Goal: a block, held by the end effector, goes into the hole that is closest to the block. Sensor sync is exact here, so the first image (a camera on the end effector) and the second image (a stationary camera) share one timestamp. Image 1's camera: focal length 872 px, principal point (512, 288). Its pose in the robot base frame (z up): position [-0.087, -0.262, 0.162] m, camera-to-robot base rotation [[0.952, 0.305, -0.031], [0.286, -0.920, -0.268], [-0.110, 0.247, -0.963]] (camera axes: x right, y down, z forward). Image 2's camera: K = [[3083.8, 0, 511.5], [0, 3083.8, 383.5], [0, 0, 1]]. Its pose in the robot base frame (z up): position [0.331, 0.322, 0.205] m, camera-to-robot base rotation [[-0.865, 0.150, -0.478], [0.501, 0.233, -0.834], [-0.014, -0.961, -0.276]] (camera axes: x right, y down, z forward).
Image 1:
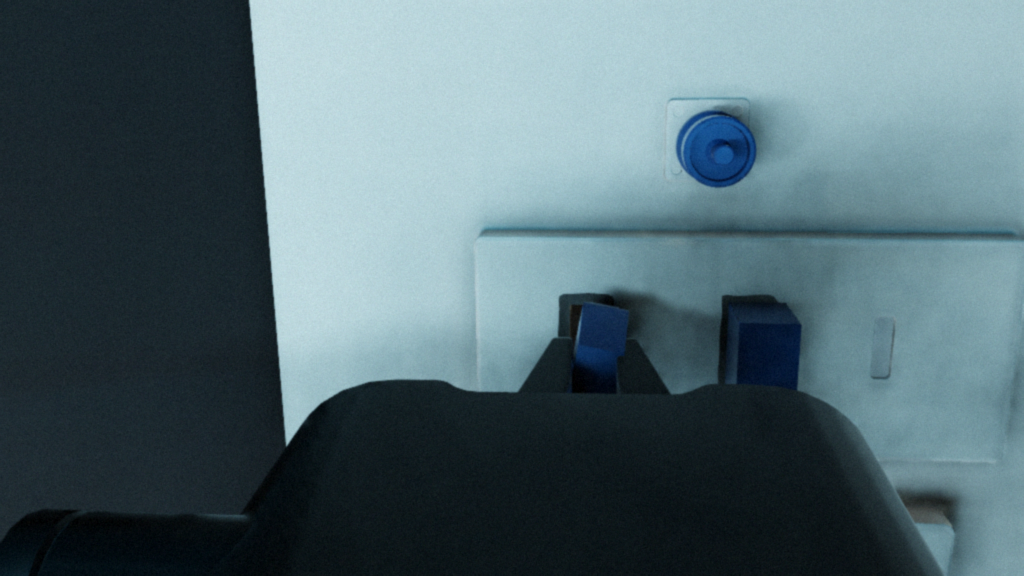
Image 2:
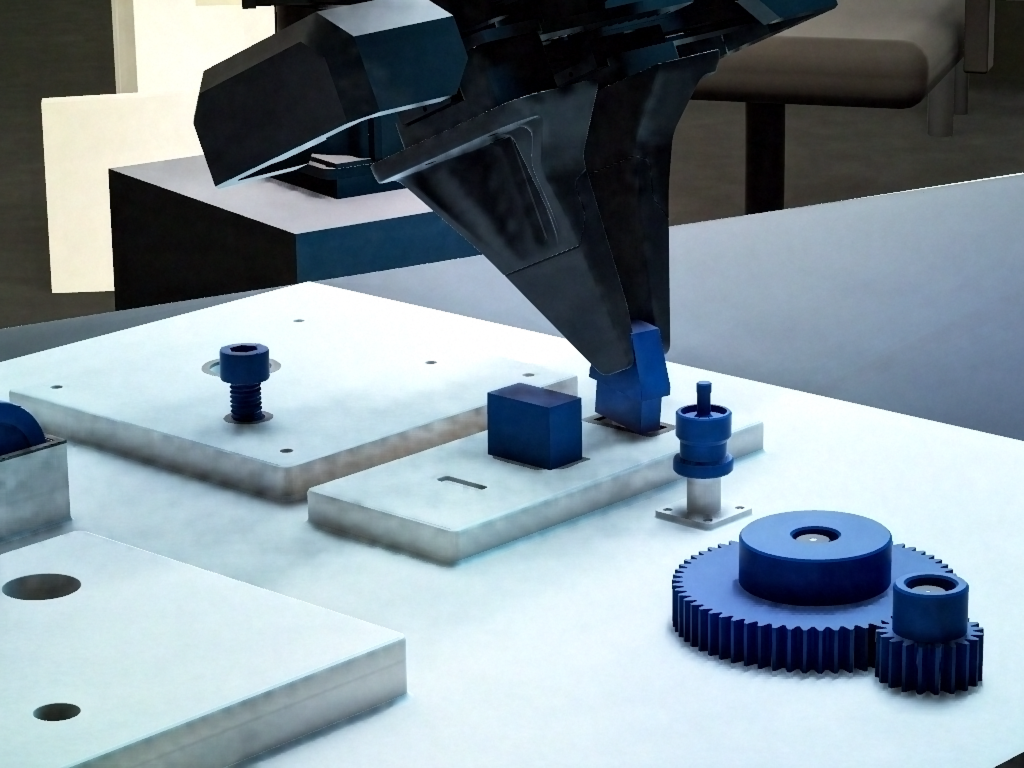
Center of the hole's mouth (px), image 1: (585, 346)
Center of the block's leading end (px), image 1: (596, 344)
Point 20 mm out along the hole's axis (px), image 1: (582, 376)
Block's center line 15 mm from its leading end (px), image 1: (596, 360)
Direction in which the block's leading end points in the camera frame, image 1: [0.09, -0.15, 0.98]
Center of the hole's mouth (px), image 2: (630, 423)
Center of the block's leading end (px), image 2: (627, 420)
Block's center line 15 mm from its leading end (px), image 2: (630, 365)
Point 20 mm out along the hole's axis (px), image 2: (630, 348)
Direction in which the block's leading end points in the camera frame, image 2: [-0.04, 0.94, 0.35]
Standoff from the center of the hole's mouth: 1 mm
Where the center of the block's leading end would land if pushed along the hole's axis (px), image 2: (627, 426)
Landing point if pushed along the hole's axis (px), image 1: (596, 342)

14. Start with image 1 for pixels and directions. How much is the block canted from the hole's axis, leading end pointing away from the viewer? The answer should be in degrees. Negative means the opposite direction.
5

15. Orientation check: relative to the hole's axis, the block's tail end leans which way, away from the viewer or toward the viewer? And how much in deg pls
5° toward

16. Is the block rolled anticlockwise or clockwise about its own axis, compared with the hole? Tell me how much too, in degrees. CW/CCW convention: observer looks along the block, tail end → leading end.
11° clockwise

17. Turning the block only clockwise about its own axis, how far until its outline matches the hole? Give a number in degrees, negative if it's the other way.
-11

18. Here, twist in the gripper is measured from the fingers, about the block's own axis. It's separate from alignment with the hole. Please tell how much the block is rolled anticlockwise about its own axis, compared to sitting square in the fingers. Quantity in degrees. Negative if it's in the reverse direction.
-11

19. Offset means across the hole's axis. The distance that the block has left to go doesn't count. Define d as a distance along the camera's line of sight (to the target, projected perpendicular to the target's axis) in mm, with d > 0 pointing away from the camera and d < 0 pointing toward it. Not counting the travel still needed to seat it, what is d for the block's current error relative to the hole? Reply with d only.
-1

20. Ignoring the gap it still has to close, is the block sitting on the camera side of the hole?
Yes

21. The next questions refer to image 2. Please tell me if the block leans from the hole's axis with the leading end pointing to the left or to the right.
Left

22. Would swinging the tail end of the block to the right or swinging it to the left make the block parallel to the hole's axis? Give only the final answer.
Left
